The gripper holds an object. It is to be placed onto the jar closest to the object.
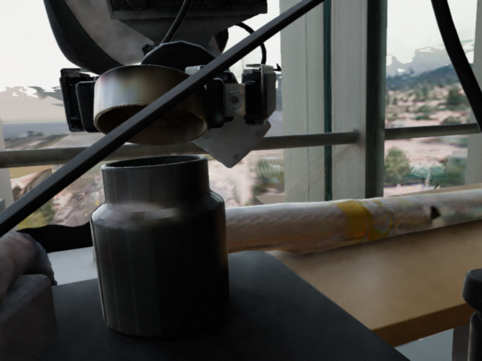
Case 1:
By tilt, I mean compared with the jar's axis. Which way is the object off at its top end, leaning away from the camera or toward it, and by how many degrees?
Away from the camera, 22°

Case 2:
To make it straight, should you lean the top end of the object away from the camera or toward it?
toward

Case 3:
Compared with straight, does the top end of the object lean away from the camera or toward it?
away

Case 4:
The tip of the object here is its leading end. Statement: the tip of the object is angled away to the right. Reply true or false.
false

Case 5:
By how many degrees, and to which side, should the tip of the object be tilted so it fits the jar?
4° to the right
